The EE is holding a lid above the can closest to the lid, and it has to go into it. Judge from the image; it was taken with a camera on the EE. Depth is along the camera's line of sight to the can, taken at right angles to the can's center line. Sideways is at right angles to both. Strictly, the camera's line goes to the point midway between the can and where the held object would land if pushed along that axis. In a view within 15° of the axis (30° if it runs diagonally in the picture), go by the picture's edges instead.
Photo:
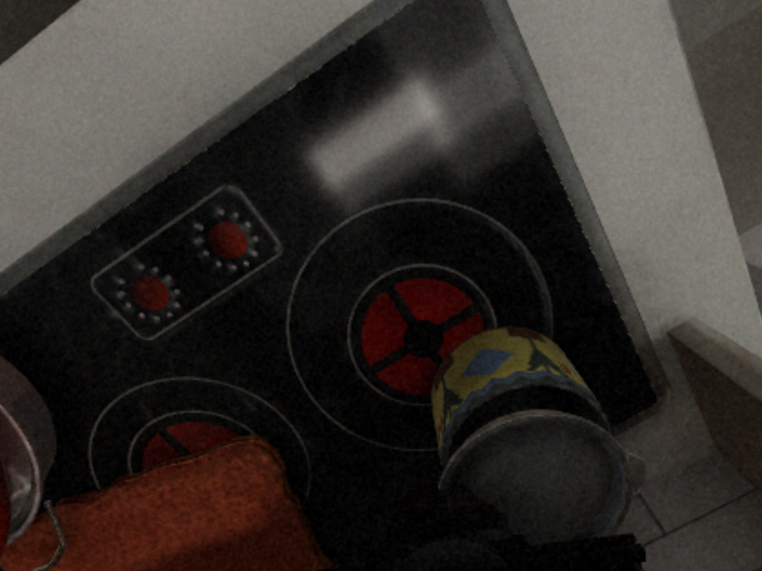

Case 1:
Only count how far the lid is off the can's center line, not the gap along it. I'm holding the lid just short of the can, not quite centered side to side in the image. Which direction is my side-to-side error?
Leftward.
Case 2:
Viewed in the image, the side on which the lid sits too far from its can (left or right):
Left
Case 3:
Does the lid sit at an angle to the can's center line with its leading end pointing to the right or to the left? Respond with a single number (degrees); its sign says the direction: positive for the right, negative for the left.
3
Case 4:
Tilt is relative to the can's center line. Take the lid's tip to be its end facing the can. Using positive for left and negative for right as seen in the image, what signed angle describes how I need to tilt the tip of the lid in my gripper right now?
3°
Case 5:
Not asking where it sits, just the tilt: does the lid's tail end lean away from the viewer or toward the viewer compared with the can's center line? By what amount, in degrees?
1° toward
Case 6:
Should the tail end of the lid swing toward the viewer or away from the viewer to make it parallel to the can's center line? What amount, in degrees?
1° away
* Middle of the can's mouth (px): [529, 460]
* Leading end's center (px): [530, 484]
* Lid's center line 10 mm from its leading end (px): [536, 502]
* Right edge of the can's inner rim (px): [607, 430]
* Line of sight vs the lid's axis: 37°
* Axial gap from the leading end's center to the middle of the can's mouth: 13 mm
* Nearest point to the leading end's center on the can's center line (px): [537, 480]
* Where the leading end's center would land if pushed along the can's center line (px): [523, 463]
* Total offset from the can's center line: 3 mm
